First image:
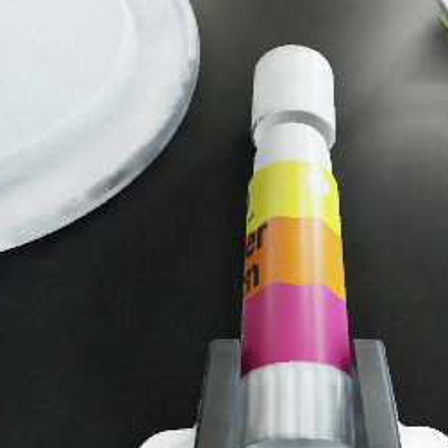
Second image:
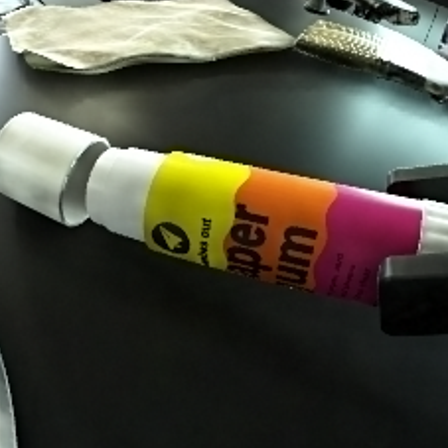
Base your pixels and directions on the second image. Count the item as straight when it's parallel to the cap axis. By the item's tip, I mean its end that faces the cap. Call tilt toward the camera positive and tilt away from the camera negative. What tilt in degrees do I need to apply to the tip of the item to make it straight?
+6°
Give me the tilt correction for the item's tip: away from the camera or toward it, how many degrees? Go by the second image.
Toward the camera, 6°
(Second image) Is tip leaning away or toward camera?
away
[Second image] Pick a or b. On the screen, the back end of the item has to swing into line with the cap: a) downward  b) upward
a
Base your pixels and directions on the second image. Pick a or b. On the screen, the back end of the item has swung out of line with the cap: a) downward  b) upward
b
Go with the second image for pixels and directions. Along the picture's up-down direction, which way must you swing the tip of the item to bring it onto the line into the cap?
Upward
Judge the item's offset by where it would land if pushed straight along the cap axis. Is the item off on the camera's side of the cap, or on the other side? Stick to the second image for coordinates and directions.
the camera's side
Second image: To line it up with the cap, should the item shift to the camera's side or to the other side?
the other side
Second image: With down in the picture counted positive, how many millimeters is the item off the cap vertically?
-1 mm
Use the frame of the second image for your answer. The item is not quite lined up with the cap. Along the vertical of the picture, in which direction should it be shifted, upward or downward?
Downward
